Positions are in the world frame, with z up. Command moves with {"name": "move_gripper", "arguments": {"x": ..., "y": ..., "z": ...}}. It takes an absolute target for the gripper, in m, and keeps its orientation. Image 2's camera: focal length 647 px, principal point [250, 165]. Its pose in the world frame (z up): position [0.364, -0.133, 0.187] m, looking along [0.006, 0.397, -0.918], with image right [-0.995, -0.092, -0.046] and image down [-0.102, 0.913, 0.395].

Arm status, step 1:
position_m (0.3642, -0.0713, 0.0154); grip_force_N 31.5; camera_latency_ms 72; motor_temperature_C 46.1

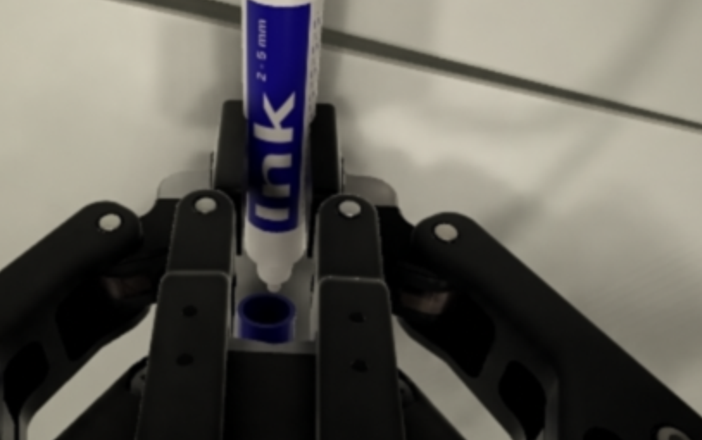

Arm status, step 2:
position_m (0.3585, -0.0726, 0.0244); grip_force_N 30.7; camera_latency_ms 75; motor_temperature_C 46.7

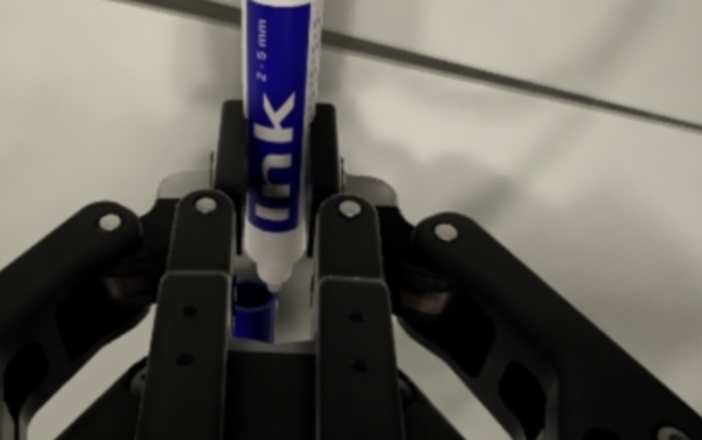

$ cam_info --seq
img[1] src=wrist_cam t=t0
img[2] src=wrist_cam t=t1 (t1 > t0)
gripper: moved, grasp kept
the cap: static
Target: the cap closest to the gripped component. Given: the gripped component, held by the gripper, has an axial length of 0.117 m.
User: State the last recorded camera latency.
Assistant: 75 ms
